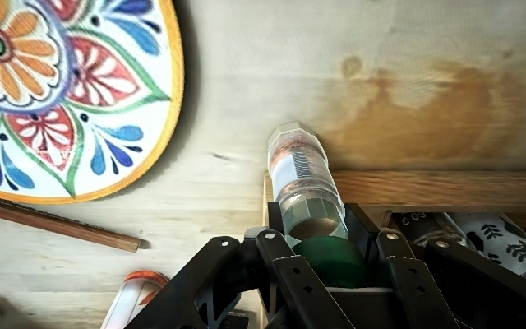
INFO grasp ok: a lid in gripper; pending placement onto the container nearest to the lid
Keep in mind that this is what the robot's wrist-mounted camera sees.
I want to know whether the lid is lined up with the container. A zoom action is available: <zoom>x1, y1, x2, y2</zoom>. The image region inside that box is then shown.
<zoom>250, 160, 390, 300</zoom>
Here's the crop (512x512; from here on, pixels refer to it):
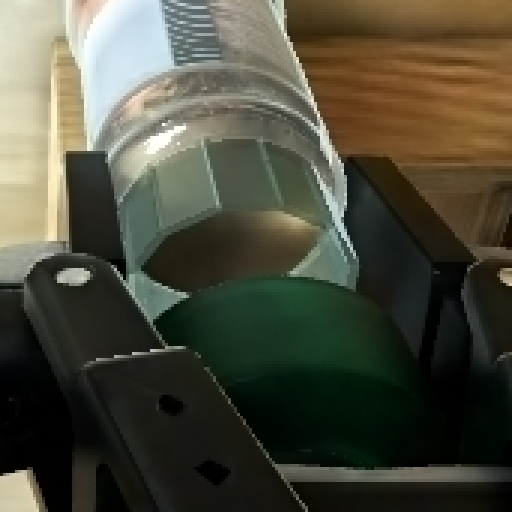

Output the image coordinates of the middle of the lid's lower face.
[264, 389]

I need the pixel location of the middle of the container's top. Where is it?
[240, 291]

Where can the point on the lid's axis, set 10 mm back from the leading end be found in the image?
[279, 451]

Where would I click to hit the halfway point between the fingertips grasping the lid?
[219, 204]

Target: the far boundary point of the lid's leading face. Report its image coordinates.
[288, 487]

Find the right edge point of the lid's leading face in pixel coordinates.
[413, 359]

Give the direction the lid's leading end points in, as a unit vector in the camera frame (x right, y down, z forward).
[0.00, -0.45, 0.89]

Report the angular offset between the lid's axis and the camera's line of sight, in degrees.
47.9

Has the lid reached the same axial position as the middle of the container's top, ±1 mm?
no

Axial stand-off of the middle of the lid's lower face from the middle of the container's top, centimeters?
1.49 cm

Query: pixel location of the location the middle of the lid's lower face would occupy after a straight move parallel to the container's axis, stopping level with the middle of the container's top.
[242, 304]

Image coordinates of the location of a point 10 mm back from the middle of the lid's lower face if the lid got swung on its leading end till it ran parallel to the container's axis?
[280, 455]

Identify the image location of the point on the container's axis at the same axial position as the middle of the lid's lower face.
[261, 376]

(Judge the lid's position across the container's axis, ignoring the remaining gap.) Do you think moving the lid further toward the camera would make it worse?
No

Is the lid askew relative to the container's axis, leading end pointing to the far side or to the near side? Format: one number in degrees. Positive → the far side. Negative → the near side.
4.8

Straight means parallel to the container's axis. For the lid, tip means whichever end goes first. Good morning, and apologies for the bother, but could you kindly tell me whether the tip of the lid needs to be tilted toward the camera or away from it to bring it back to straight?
Toward
